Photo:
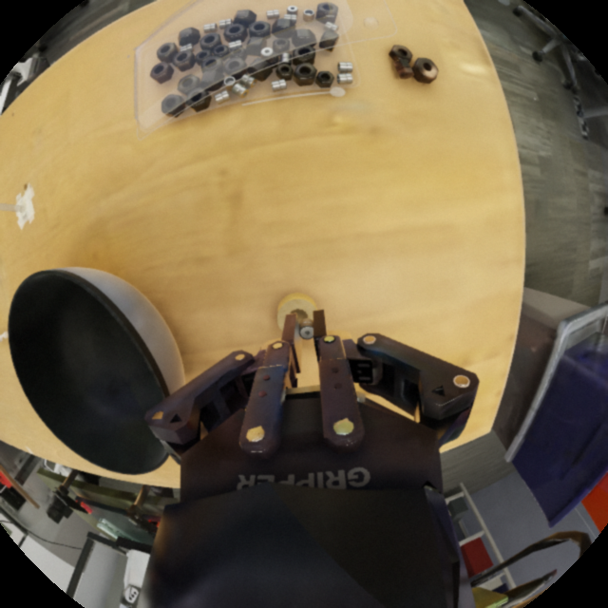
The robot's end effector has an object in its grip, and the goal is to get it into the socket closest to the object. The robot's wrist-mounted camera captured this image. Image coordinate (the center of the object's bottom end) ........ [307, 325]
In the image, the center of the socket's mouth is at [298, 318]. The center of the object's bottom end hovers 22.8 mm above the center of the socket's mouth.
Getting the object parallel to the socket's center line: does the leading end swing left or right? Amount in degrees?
3° left

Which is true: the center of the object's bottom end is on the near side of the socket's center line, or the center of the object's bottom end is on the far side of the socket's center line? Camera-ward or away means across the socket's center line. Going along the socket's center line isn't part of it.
Near side

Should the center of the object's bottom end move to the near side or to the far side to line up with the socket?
Far side

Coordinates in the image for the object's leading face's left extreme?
[299, 326]

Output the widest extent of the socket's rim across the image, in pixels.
21

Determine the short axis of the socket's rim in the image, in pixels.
19

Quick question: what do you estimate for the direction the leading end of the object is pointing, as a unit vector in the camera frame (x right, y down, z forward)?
[0.00, -0.38, 0.92]

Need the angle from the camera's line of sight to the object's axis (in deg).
27

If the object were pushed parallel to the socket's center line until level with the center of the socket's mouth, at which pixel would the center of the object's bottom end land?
[305, 313]
